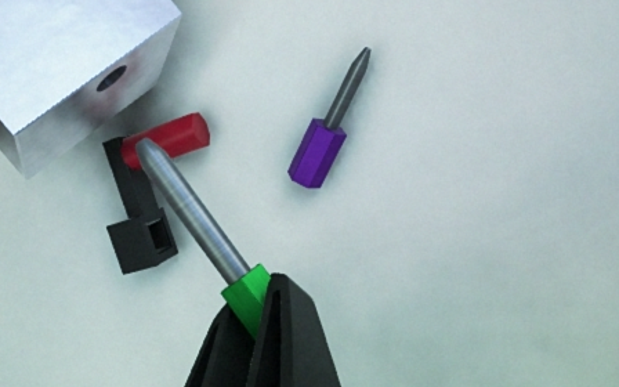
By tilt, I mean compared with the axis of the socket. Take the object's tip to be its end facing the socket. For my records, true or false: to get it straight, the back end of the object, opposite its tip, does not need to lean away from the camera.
False
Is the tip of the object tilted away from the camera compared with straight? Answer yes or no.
yes
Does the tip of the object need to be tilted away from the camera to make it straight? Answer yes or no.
no
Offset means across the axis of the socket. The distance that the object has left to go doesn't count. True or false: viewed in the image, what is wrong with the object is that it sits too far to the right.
False
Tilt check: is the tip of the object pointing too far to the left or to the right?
right
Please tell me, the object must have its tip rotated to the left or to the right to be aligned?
To the left.
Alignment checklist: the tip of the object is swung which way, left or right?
right
